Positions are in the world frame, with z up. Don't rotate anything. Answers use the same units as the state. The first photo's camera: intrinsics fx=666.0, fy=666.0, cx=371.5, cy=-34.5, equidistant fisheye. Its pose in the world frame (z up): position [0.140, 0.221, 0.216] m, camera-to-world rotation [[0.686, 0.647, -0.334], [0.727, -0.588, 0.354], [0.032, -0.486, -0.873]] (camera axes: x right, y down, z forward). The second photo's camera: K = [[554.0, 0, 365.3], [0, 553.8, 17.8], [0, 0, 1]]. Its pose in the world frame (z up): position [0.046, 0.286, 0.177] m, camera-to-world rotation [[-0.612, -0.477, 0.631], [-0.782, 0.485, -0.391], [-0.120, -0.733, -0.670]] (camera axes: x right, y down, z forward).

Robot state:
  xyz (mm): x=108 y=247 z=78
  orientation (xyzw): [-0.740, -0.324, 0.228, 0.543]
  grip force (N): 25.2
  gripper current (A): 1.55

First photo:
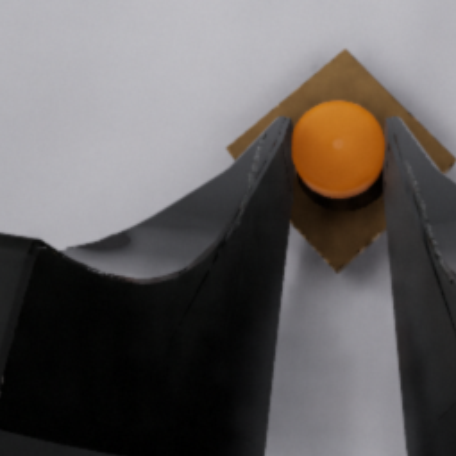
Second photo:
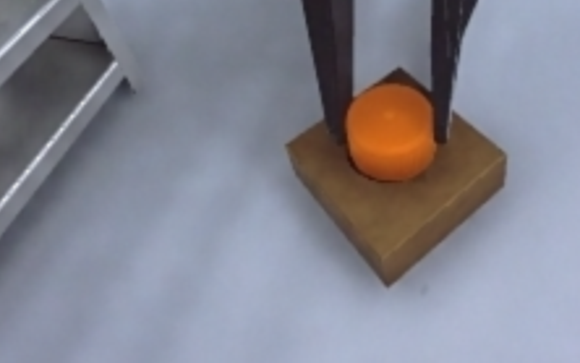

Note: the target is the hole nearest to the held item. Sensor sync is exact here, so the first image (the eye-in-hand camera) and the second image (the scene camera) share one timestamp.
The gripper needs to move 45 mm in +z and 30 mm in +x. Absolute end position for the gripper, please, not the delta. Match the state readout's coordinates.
x=138 y=247 z=123
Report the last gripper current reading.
1.55 A
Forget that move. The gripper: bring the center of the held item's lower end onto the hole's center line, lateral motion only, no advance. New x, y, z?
x=110 y=246 z=78
